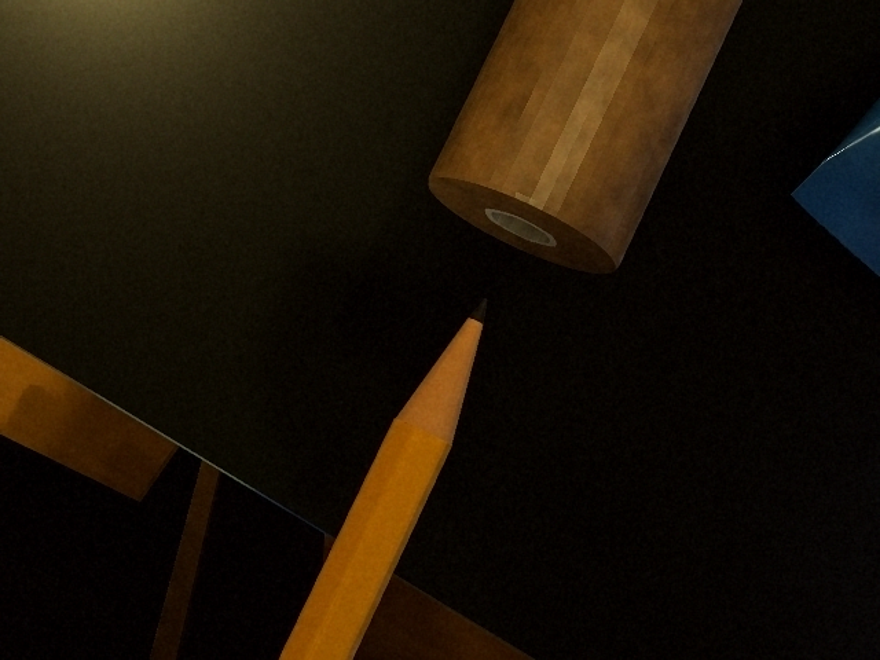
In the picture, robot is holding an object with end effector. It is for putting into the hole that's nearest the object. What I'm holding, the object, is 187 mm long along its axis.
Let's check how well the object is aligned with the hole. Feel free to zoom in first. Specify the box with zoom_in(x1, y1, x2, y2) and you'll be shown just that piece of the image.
zoom_in(200, 110, 700, 610)
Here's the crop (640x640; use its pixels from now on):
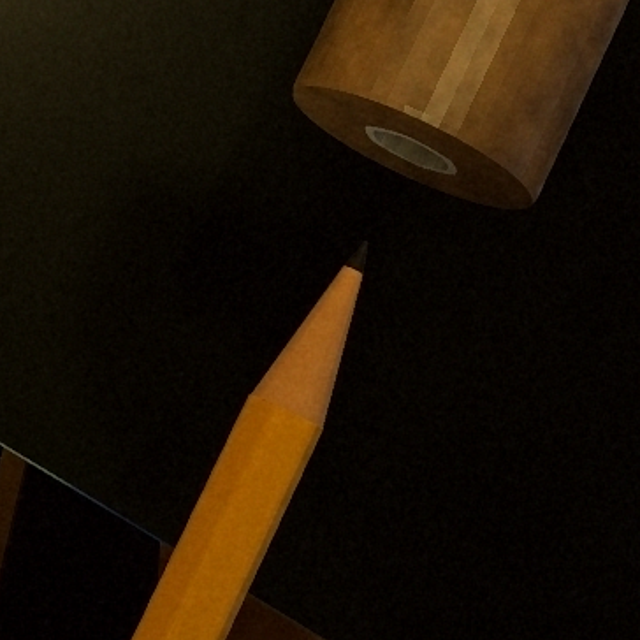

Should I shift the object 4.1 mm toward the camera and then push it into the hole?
Not yet. That move goes the wrong way. Swing the object's rear end 5° away from the camera, pivoting on its leading end. Shift the object 4.1 mm away from the camera. Then slide it straight in.

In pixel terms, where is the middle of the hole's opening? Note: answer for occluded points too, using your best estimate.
[410, 150]

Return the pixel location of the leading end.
[366, 241]

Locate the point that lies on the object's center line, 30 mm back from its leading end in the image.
[221, 548]

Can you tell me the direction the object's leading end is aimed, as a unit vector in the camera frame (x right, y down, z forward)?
[0.43, -0.89, 0.16]

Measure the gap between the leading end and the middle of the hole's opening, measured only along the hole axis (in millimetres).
10.2 mm

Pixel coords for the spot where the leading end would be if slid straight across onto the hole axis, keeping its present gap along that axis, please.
[364, 246]

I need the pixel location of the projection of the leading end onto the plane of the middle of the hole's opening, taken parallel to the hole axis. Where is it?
[414, 141]

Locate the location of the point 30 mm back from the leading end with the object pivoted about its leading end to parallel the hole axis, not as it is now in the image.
[222, 544]
